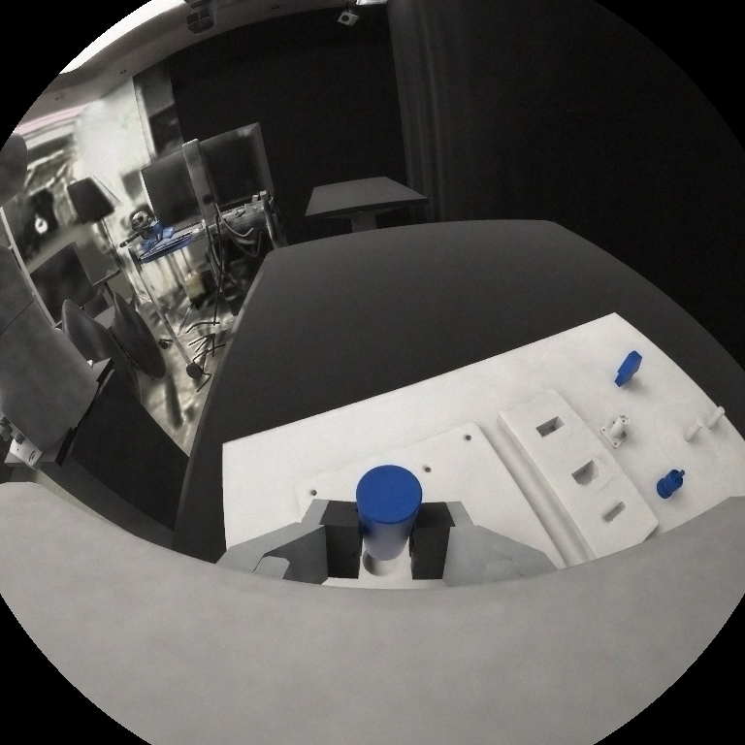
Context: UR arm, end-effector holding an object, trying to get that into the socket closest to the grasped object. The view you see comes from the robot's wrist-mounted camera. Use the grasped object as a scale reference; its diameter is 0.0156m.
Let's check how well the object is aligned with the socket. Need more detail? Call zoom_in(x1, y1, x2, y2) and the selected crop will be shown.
zoom_in(320, 470, 450, 600)
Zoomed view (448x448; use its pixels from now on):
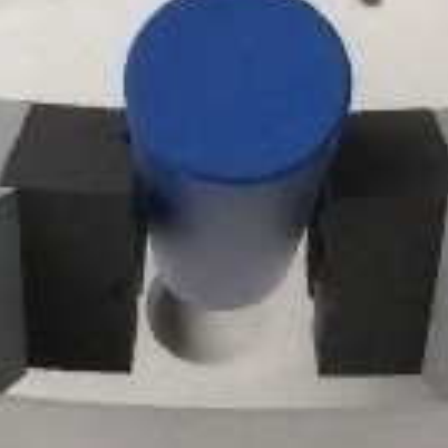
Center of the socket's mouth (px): [209, 305]
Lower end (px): [222, 245]
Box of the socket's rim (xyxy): [147, 247, 271, 363]
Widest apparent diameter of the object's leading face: 143 px
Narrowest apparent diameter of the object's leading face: 131 px
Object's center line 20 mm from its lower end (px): [227, 195]
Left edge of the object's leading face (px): [151, 245]
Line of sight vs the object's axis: 14 degrees
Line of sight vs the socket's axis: 12 degrees
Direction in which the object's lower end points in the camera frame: [0.01, 0.72, 0.69]
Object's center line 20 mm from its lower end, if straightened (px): [204, 194]
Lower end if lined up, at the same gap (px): [185, 260]
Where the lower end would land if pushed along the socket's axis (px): [240, 292]
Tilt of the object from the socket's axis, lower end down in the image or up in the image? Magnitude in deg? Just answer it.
0 degrees
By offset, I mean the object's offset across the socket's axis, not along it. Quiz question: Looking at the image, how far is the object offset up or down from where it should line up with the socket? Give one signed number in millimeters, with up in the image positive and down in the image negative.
+2 mm
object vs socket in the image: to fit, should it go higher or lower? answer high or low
low
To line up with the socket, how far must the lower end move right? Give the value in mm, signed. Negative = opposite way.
-4
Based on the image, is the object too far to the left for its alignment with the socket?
No
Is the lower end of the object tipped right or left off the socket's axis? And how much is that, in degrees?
Left, 6 degrees
